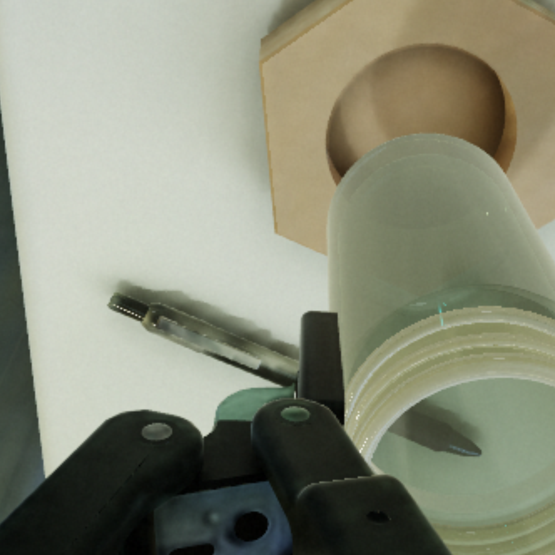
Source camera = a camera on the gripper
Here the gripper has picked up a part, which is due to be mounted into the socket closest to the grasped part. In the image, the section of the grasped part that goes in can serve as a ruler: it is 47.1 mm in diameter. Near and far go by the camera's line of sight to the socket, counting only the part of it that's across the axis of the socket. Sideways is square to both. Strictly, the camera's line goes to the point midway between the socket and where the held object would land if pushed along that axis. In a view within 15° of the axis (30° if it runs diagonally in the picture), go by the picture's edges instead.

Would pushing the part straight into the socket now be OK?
Not yet. Swing the part's tail end 3° to the far side, pivoting on its leading end. Move the part 6.9 mm right and 8.9 mm to the near side. Then slide it straight in.
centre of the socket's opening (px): [421, 141]
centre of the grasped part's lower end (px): [420, 222]
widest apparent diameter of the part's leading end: 187 px
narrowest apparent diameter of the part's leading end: 170 px
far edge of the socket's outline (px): [448, 223]
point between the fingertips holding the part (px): [454, 362]
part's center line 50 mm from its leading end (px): [444, 312]
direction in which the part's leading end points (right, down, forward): [0.02, -0.50, 0.86]
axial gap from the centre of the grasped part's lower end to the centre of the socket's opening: 29.3 mm
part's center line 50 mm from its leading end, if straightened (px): [451, 323]
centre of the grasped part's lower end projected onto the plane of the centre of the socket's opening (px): [407, 179]
